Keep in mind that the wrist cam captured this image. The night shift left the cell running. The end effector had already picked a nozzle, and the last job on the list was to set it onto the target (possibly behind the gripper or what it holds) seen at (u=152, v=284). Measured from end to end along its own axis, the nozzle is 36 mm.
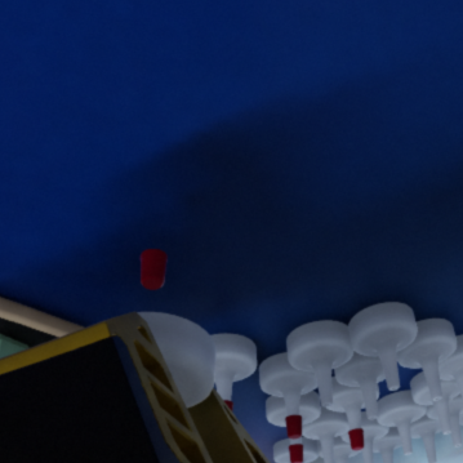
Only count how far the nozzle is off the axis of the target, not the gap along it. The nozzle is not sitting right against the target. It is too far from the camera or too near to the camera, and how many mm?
Too near to the camera, by 6 mm.

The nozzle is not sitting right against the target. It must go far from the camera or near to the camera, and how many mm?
Far from the camera, by 6 mm.

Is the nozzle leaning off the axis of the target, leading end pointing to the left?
no

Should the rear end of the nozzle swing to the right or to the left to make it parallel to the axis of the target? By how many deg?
right, 3°

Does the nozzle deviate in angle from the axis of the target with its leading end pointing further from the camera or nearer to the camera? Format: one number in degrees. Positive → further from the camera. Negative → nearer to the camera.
5

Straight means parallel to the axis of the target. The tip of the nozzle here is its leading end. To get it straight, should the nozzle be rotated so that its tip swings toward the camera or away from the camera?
Toward the camera

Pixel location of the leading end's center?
(155, 348)

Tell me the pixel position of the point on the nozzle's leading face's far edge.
(152, 379)

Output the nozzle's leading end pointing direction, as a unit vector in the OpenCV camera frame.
[0.11, -0.61, 0.78]

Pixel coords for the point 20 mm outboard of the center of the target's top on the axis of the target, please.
(148, 342)

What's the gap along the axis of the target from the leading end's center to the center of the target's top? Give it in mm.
25 mm

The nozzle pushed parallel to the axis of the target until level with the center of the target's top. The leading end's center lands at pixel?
(159, 273)

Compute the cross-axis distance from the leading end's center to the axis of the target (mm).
6 mm
